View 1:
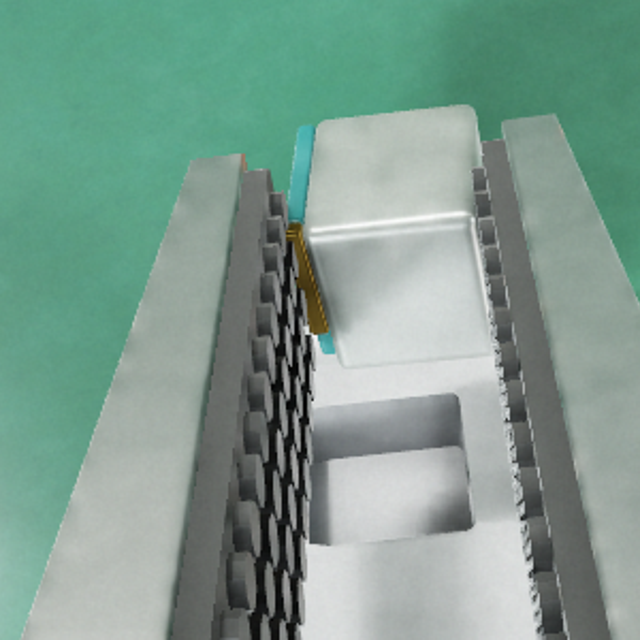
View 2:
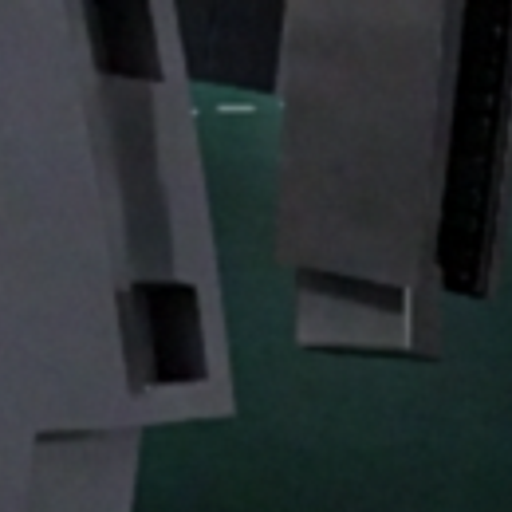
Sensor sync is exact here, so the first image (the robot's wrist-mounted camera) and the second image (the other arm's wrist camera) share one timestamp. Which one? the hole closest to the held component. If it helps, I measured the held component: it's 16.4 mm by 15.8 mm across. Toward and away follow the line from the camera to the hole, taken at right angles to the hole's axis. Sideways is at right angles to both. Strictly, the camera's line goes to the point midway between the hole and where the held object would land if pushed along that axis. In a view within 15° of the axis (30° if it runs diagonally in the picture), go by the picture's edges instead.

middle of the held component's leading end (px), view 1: (412, 305)
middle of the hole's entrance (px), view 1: (382, 466)
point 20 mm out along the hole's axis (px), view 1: (365, 349)
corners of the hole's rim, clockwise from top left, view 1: (296, 409), (458, 391), (476, 529), (298, 549)
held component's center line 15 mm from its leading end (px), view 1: (385, 183)
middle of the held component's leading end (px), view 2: (316, 303)
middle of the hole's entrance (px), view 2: (171, 333)
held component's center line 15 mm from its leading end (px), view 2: (412, 307)
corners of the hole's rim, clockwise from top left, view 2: (129, 281), (196, 281), (209, 382), (144, 387)
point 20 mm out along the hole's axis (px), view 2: (278, 328)
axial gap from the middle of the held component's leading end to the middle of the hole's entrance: 30.0 mm
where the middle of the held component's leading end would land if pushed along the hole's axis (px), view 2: (149, 312)
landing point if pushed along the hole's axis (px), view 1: (432, 490)
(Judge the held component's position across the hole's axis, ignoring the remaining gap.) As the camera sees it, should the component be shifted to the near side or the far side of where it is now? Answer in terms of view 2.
the far side
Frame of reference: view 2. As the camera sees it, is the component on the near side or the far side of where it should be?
the near side
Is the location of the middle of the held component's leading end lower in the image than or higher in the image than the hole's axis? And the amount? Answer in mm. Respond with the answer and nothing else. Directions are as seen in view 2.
higher, 3.9 mm
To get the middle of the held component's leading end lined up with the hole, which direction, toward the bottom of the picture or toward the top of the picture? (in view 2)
down
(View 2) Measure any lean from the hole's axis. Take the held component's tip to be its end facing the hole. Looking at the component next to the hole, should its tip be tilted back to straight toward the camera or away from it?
Its tip should be tilted back away from the camera.
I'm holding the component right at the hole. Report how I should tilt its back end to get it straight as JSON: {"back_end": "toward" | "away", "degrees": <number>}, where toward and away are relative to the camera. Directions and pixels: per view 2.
{"back_end": "toward", "degrees": 5}
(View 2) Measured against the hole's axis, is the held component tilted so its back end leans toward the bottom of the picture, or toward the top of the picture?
down
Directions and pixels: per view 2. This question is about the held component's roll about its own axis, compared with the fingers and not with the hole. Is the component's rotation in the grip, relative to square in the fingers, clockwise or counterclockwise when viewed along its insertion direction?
Clockwise
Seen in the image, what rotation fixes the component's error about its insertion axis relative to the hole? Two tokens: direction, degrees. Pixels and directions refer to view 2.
anticlockwise 5
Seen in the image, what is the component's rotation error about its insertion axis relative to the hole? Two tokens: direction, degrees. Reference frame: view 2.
clockwise 5
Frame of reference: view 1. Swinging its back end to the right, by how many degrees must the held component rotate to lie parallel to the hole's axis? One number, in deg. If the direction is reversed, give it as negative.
+5
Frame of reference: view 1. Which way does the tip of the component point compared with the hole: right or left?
Right
